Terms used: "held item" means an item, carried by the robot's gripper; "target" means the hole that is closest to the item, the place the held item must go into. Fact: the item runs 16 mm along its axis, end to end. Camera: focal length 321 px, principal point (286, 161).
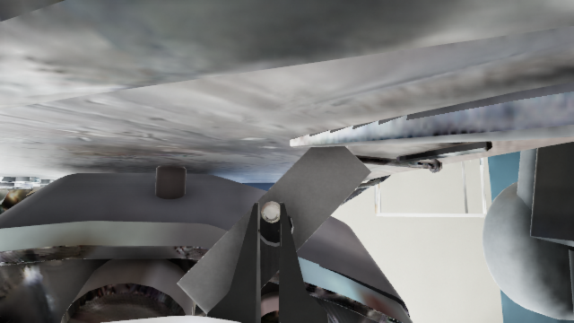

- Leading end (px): (272, 211)
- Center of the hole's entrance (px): (275, 227)
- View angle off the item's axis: 2°
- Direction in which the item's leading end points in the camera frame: [-0.03, 0.13, 0.99]

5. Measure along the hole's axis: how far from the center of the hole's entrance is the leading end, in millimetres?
Can't tell exactly from nearly end-on: roughly 0 to 13 mm. A look from the side would settle it.
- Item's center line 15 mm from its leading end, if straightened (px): (271, 213)
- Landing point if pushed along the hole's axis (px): (272, 211)

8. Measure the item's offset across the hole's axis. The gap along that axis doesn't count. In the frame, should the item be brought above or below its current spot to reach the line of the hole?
Below

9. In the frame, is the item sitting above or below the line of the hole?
Above

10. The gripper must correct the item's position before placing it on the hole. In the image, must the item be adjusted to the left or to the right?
To the right
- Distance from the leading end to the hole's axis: 5.9 mm
